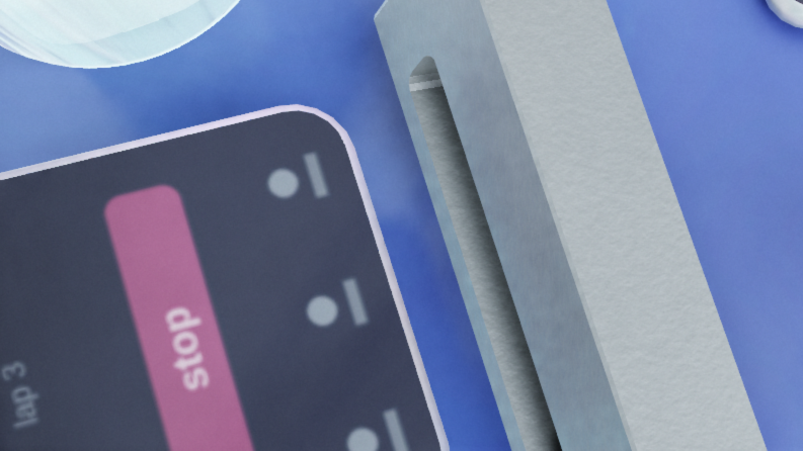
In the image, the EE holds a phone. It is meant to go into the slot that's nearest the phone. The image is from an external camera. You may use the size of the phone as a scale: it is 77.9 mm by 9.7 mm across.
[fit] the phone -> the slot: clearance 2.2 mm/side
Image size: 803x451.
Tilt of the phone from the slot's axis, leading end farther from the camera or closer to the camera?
Closer
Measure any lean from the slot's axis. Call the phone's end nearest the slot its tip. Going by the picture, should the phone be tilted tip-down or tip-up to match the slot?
tip-down
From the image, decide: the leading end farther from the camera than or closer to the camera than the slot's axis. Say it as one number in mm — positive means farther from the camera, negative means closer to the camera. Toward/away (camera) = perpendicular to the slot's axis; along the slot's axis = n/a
3.4
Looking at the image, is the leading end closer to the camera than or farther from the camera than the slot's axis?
Farther
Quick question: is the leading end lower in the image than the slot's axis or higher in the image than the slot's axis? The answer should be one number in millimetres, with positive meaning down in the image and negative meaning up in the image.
1.1
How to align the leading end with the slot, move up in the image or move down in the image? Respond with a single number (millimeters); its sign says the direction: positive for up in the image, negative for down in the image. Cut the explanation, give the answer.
1.1
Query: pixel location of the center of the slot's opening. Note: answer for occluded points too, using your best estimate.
(485,269)
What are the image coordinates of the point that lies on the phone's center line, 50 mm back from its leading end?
(120,372)
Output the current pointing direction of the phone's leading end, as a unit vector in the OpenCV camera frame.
[0.93, -0.24, 0.29]
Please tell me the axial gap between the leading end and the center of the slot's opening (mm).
16.1 mm
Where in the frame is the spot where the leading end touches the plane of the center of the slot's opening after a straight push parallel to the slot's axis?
(478,277)
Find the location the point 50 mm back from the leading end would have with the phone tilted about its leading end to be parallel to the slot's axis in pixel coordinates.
(125,357)
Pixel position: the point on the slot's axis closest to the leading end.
(404,287)
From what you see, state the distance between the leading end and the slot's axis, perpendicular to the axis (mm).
3.6 mm
